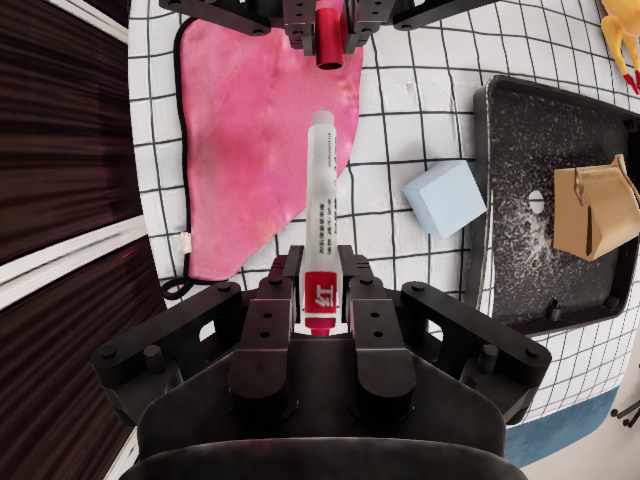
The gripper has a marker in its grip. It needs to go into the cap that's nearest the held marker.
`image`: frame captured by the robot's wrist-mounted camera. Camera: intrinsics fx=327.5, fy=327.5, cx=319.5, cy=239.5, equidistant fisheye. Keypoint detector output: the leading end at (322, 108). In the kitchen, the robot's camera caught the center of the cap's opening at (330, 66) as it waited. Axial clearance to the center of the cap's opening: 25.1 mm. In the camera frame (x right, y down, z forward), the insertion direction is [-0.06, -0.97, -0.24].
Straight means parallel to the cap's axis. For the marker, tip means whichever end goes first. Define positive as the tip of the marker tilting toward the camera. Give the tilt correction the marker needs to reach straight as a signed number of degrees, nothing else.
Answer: 26

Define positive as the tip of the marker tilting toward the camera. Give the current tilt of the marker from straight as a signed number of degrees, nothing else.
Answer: -26
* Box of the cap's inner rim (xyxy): [318, 62, 342, 69]

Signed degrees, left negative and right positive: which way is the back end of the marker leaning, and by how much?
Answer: -3°

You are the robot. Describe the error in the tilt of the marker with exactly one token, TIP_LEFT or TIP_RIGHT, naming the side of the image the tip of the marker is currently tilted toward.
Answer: TIP_RIGHT
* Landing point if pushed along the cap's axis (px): (319, 66)
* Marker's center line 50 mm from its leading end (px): (321, 189)
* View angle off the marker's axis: 54°
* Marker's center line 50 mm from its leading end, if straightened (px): (328, 194)
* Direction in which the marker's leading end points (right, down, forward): [0.01, -0.98, 0.22]
